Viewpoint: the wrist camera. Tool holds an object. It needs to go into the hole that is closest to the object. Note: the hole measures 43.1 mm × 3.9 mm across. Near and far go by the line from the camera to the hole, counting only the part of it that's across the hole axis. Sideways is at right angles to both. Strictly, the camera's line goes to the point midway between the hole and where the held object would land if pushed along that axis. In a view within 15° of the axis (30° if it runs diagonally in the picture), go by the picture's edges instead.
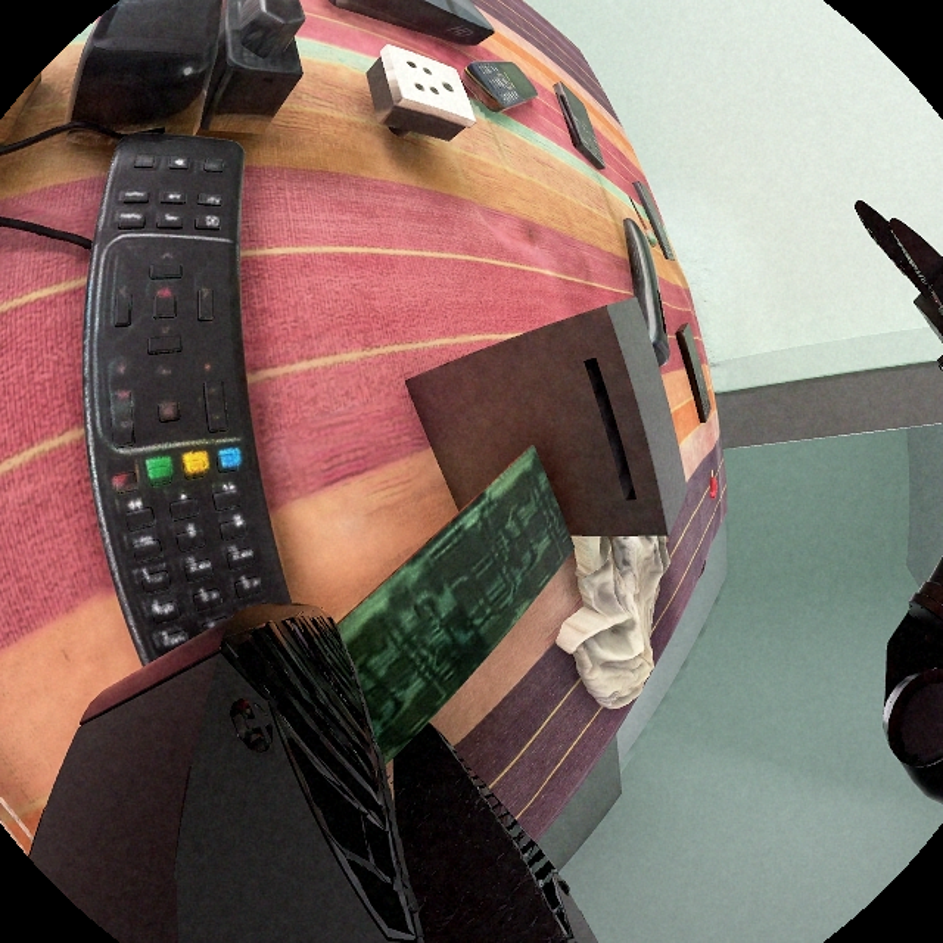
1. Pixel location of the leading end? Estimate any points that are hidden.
(555, 499)

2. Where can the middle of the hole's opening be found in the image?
(612, 432)

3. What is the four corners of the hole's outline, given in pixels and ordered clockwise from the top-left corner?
(583, 360), (595, 357), (636, 499), (624, 500)

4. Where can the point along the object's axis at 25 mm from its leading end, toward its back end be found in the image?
(508, 552)

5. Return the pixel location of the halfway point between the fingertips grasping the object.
(365, 679)

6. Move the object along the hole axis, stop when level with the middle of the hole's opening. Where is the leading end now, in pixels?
(562, 491)

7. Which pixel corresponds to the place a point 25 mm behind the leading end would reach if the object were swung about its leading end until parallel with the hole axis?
(512, 544)

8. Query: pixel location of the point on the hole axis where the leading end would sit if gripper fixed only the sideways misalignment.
(606, 440)

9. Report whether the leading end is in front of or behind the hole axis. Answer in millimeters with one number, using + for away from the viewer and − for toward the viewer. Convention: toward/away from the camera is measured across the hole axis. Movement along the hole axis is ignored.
28

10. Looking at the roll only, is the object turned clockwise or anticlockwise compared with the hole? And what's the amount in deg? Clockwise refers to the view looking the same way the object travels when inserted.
Clockwise, 2 deg

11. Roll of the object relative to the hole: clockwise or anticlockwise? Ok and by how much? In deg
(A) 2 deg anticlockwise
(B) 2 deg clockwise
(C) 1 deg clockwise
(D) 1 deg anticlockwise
B

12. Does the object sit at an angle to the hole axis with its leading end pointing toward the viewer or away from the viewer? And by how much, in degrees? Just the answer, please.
Toward, 10 deg

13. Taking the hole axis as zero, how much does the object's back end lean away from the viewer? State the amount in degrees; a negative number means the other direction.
10

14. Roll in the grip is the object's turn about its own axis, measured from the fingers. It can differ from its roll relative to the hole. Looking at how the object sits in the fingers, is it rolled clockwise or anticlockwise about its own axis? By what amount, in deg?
Clockwise, 1 deg
